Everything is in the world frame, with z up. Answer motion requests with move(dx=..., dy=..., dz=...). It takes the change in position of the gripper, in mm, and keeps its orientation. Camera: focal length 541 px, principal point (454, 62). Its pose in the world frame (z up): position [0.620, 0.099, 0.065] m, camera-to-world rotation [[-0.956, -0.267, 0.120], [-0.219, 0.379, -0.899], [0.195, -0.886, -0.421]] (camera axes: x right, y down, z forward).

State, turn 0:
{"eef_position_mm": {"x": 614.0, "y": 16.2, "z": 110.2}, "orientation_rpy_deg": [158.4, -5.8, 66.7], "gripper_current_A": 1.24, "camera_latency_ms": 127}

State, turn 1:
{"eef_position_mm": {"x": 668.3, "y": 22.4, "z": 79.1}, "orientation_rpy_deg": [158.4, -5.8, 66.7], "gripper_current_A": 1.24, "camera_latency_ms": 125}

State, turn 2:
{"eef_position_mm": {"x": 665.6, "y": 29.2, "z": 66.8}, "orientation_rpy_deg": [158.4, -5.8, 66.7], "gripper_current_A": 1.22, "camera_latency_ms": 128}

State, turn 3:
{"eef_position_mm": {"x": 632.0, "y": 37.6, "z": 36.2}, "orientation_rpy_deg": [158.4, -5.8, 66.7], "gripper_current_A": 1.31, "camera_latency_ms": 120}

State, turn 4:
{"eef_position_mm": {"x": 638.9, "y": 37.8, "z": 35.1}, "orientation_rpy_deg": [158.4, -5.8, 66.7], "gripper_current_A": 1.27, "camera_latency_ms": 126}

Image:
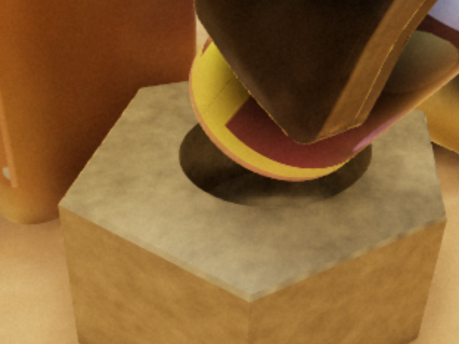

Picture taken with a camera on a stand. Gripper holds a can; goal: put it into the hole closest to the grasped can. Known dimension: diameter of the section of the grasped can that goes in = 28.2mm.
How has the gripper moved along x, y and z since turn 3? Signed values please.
{"x": 6.9, "y": 0.2, "z": -1.1}
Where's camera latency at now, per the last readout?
126 ms
